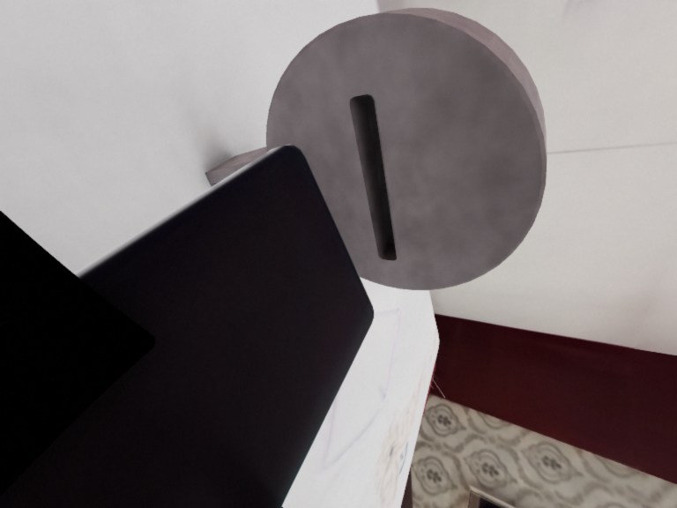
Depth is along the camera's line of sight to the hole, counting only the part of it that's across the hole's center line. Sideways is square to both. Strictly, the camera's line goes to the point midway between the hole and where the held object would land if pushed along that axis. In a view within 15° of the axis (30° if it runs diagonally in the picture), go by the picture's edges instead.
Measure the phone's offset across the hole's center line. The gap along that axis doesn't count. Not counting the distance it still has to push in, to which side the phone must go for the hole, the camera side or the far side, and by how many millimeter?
To the camera side, 2.0 mm.
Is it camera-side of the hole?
No.
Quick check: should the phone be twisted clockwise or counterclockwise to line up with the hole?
clockwise
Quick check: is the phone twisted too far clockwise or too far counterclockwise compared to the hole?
counterclockwise
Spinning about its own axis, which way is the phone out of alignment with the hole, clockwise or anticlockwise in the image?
It's out anticlockwise.
